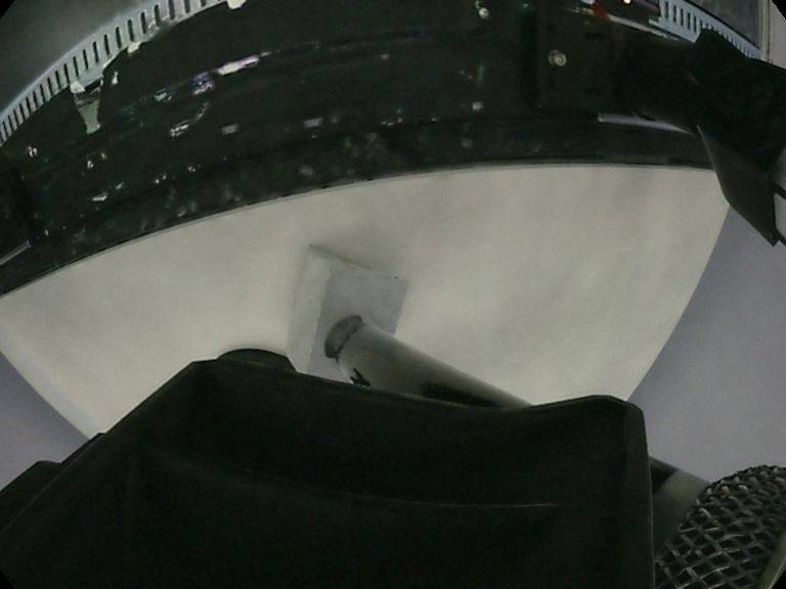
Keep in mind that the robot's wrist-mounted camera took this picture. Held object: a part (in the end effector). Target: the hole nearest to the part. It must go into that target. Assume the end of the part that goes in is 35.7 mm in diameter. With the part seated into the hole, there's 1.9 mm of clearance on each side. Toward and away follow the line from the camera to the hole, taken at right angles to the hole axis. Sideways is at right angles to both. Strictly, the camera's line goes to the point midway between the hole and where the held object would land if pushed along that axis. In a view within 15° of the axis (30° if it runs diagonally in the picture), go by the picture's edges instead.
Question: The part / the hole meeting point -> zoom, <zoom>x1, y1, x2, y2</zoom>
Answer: <zoom>250, 260, 440, 450</zoom>
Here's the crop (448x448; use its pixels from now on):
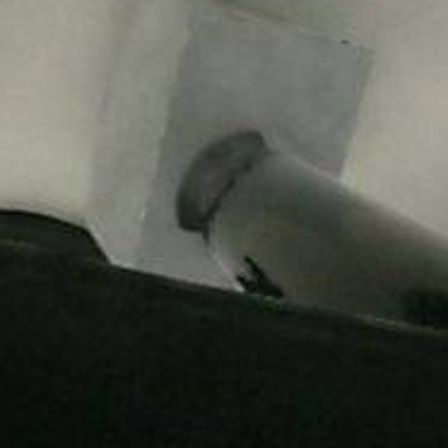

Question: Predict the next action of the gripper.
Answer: Swing the part's rear end 15° away from the camera, pivoting on its leading end. Move the part 4 mm towards the camera. Then push it straight in.
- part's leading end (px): (262, 212)
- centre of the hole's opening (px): (242, 198)
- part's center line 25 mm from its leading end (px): (289, 235)
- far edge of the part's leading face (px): (308, 249)
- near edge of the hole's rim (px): (193, 158)
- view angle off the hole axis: 33°
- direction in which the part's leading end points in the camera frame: [-0.35, -0.07, 0.93]
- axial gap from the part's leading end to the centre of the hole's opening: 6 mm
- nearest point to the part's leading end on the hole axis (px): (251, 205)
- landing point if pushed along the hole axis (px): (252, 205)
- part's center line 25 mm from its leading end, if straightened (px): (307, 248)
